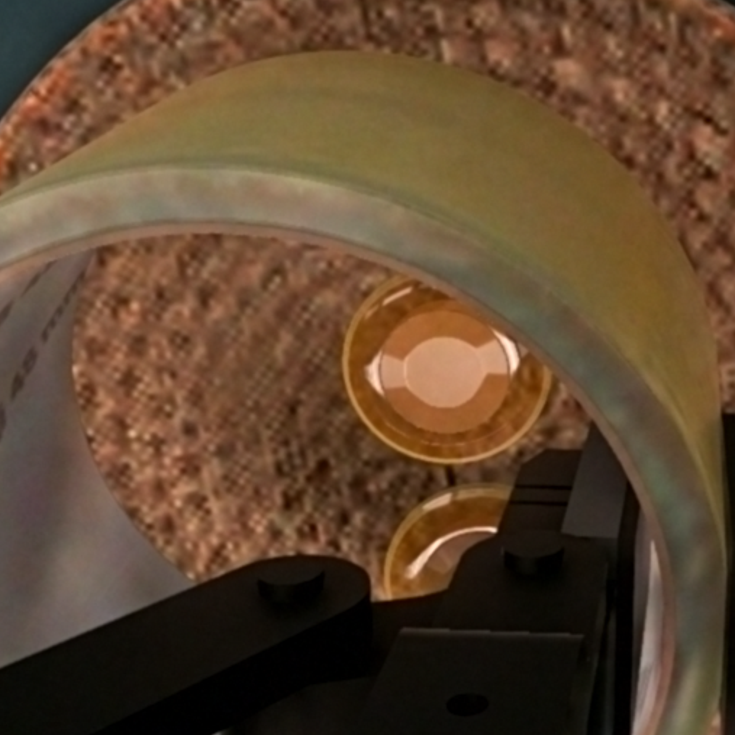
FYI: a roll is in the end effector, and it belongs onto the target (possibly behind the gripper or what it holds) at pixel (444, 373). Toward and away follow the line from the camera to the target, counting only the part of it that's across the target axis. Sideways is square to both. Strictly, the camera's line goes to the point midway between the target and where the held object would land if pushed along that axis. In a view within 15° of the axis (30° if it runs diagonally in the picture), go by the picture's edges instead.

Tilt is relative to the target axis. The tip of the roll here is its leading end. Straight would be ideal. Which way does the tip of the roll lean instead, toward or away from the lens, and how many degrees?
Toward the lens, 5°

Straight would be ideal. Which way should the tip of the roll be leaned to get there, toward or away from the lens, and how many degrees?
Away from the lens, 5°

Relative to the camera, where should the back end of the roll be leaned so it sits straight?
Toward the camera

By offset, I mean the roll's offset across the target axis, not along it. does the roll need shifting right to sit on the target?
yes

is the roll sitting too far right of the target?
no

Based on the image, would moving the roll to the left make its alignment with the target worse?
Yes
